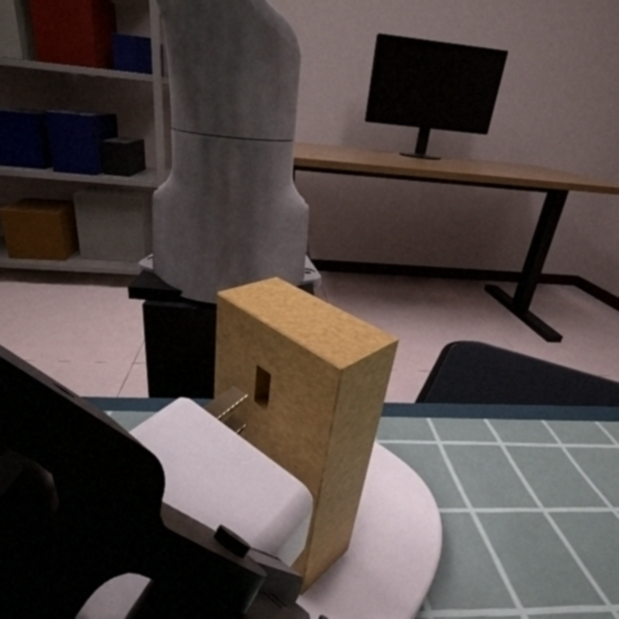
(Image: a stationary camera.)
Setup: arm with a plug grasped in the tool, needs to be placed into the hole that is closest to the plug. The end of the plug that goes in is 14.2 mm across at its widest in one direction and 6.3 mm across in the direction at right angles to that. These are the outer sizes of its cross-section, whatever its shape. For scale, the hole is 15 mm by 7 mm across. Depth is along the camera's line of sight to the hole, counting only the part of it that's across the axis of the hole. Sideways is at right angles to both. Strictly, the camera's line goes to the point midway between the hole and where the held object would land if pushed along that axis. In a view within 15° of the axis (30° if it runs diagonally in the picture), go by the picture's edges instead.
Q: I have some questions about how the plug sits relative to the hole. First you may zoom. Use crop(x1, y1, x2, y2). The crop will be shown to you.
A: crop(110, 290, 350, 530)
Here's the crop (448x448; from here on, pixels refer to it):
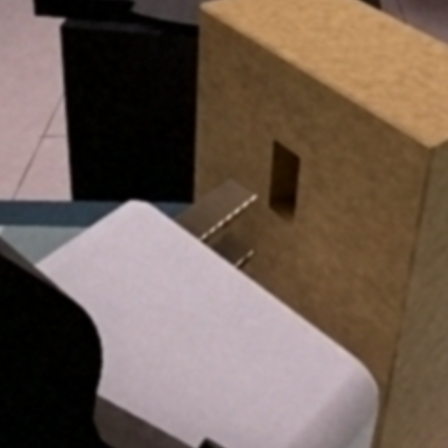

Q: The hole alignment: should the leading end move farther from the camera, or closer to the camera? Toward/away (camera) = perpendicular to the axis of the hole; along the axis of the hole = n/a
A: farther

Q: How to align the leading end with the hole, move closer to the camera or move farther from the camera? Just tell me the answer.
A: farther

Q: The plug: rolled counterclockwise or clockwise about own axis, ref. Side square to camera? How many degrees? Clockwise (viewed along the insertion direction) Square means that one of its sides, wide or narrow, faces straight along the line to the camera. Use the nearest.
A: counterclockwise, 31 degrees

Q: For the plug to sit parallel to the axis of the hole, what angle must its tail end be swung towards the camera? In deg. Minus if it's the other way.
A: 0

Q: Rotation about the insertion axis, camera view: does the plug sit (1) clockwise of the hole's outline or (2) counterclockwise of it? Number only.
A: 1

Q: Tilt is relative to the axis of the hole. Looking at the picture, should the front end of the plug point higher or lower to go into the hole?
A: lower

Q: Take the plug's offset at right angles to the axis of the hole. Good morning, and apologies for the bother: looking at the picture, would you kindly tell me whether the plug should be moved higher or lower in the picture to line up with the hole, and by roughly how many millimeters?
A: Higher, by 2.1 mm

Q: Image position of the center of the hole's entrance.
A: x=283, y=183

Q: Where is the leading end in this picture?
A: x=243, y=216

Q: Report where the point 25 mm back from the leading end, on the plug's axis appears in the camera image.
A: x=117, y=317

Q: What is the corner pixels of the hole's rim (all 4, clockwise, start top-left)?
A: x=273, y=138, x=300, y=157, x=293, y=227, x=268, y=207

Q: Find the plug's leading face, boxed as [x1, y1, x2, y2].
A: [228, 175, 259, 256]

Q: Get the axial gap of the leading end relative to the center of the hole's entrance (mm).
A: 13.1 mm

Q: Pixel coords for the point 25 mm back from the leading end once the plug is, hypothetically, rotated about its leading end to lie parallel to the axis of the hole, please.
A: x=100, y=287

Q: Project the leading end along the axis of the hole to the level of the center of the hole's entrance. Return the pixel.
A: x=304, y=186
